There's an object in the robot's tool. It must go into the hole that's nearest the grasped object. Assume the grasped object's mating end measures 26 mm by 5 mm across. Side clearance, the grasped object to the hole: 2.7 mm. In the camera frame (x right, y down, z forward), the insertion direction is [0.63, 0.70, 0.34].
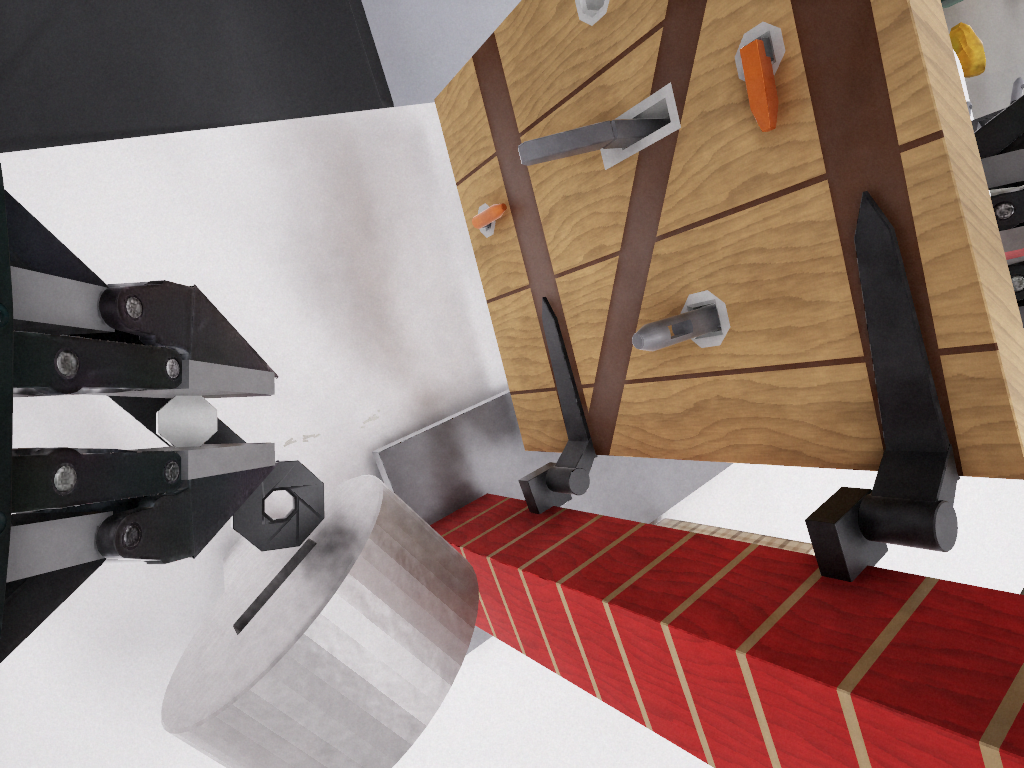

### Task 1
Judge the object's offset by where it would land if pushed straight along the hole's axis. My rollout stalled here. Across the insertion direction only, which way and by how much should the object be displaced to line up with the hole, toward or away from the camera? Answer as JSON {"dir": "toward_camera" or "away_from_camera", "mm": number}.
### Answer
{"dir": "toward_camera", "mm": 1.7}
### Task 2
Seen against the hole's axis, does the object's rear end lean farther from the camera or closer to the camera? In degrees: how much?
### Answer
0°
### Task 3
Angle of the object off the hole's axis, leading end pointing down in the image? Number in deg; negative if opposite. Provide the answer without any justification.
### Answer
0
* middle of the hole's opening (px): (275, 583)
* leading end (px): (310, 531)
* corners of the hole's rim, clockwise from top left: (308, 538), (317, 543), (237, 635), (232, 625)
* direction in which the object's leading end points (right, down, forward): [0.62, 0.71, 0.33]
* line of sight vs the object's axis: 74°
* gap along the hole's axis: 2.1 mm
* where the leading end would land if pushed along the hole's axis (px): (315, 535)
